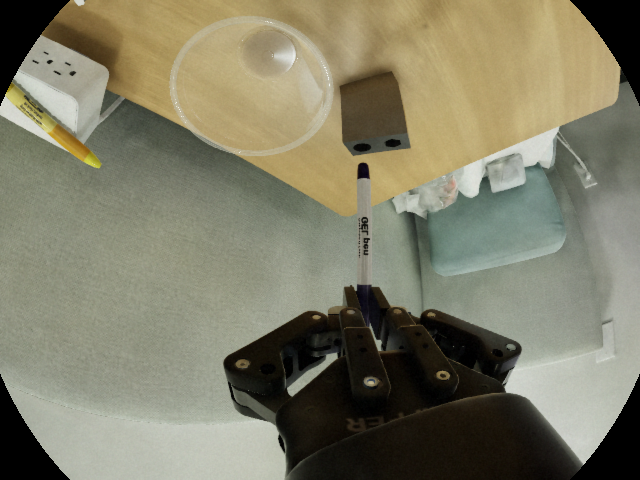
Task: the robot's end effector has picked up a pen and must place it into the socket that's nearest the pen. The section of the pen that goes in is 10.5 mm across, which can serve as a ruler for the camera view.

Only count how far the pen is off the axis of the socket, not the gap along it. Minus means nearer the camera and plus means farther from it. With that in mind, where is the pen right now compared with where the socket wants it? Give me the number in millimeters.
+3 mm
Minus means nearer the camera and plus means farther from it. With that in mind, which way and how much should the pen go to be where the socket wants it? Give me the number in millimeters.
-3 mm
